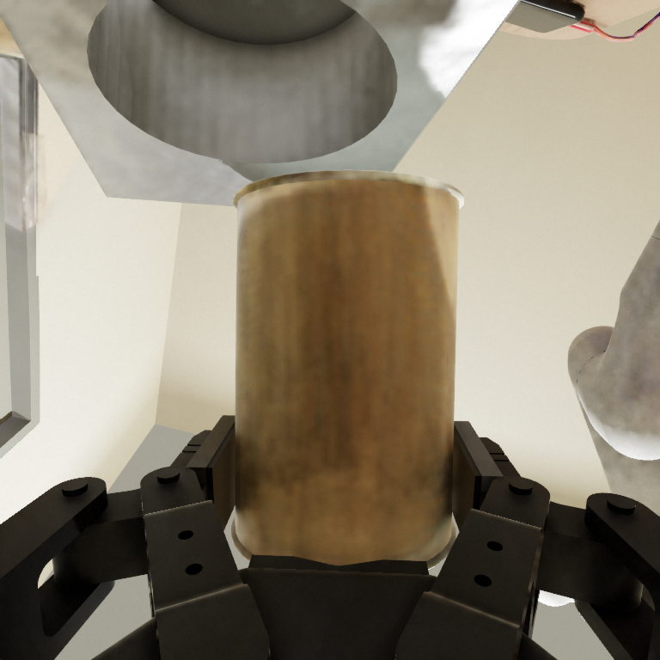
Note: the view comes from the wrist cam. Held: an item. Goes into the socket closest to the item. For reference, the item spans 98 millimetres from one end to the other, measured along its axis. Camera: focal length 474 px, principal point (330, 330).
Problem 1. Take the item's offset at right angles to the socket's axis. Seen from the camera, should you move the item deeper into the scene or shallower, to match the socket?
Shallower
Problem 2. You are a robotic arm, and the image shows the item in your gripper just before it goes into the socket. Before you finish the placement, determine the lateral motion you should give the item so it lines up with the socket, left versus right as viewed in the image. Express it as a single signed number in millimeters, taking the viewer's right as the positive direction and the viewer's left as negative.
-25 mm
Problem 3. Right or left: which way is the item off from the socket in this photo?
It's off to the right.
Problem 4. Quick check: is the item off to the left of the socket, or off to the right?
It's off to the right.
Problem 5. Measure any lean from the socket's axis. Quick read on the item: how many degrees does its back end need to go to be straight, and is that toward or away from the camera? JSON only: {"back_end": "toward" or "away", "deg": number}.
{"back_end": "toward", "deg": 10}
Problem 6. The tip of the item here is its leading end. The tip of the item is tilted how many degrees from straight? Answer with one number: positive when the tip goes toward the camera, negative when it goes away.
+10°
